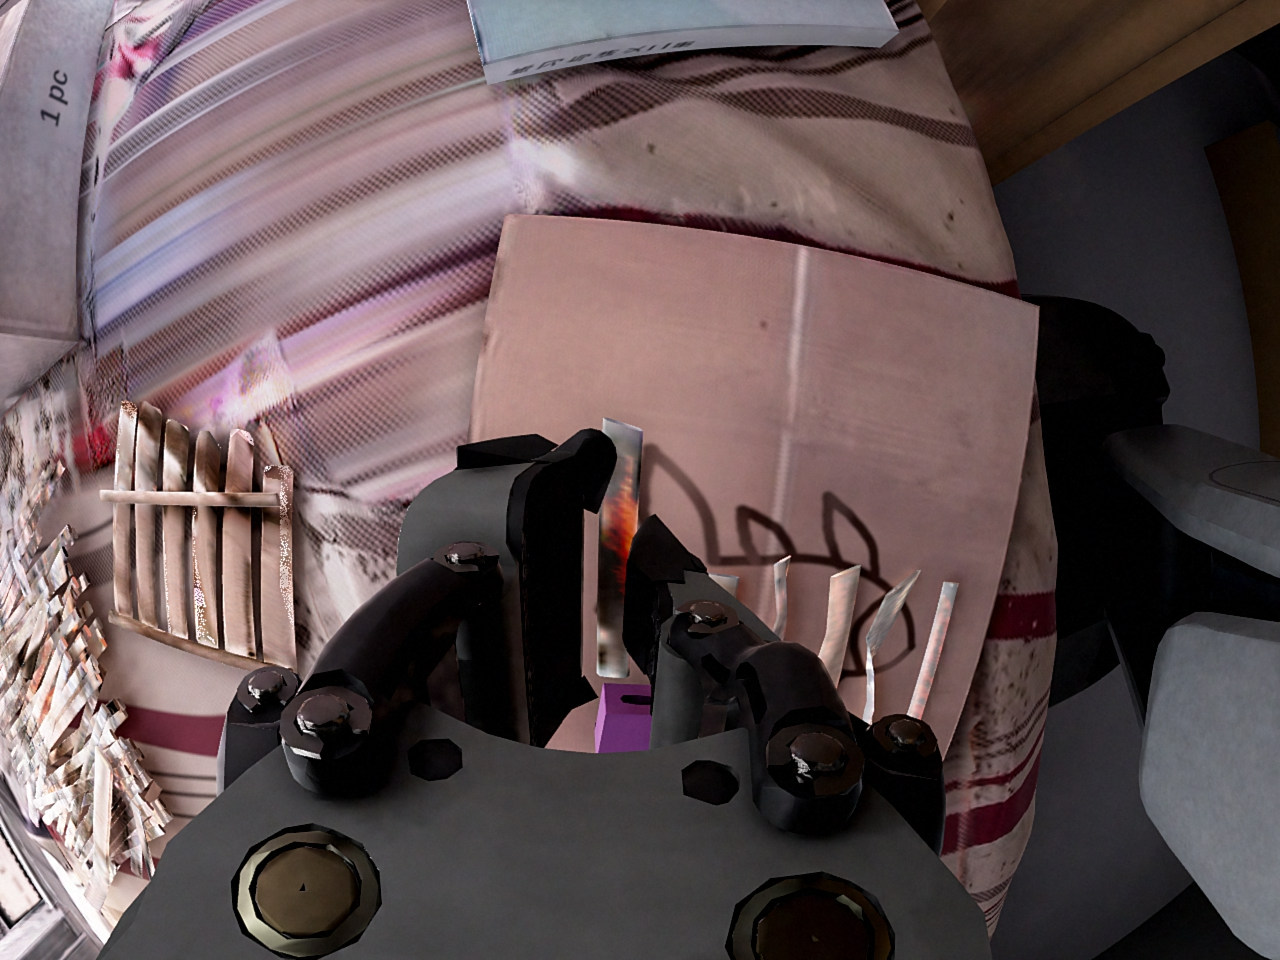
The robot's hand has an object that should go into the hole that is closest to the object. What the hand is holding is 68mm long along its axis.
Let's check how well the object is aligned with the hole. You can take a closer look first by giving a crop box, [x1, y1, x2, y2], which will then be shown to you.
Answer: [570, 570, 730, 730]
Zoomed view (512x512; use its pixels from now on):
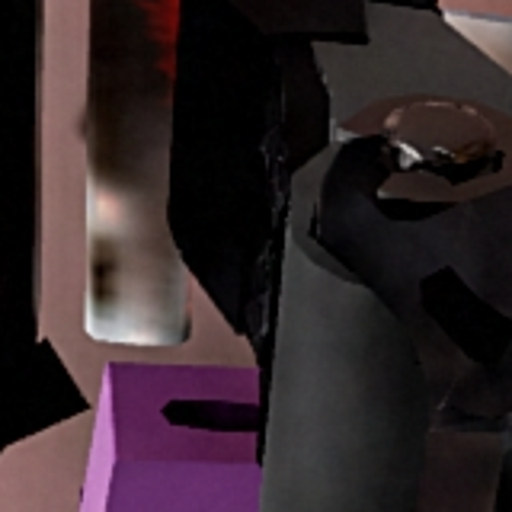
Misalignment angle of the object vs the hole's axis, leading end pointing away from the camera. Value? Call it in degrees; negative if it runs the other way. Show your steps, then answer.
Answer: Leading end at (138, 337)
30 mm back along its center line: (153, 25)
If it were straight, that would be at (191, 53)
The difference has a component of 23.1 px away from the camera
At about 8.16 px/mm, that's 23.1 / 8.16 = 2.8 mm
Its back end leans asin(2.8 / 30) = 5° that way, so its leading end points toward the camera
=> -5
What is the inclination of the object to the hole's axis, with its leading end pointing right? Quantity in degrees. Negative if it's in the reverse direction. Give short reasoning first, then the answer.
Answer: Leading end at (138, 337)
30 mm back along its center line: (153, 25)
If it were straight, that would be at (191, 53)
The difference has a component of 45.3 px left
At about 13.75 px/mm, that's 45.3 / 13.75 = 3.3 mm
Its back end leans asin(3.3 / 30) = 6° that way, so its leading end points right
=> 6
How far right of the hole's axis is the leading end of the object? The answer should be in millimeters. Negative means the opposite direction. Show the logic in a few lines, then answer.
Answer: Leading end at (138, 337), hole at (218, 415)
Gap along the axis ≈ 8.6 mm
Pushed straight in, it lands at (125, 405)
Its miss has a component of 93.3 px left
Scale that way ≈ 11.76 px/mm
Offset = 93.3 / 11.76 = 7.9 mm
=> -7.9
